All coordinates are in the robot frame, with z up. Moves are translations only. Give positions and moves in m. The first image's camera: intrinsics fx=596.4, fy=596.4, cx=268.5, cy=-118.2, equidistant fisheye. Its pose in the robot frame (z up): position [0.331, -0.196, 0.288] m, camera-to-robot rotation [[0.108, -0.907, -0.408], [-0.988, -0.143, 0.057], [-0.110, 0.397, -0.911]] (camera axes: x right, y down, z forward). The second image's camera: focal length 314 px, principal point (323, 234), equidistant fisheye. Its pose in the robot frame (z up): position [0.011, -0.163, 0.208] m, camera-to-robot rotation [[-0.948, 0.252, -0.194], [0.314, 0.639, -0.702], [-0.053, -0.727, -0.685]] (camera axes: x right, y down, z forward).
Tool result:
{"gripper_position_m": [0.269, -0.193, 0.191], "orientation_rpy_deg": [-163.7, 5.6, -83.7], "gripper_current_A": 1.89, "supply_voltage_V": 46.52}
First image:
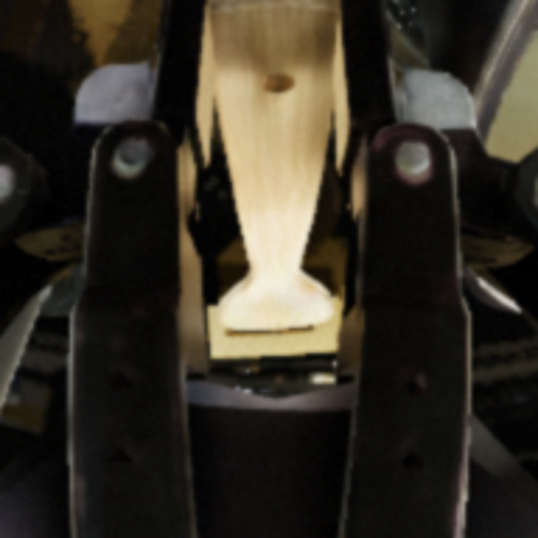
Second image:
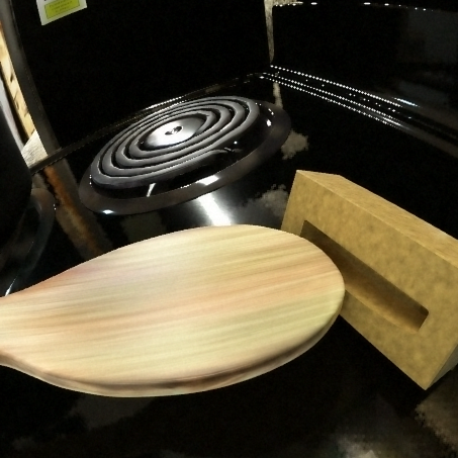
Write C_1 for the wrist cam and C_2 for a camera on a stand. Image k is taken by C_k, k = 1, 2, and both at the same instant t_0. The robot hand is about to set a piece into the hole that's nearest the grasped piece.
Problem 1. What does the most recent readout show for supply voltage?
46.52 V

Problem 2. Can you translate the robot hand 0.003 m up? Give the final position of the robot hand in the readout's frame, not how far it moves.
[0.269, -0.193, 0.194]
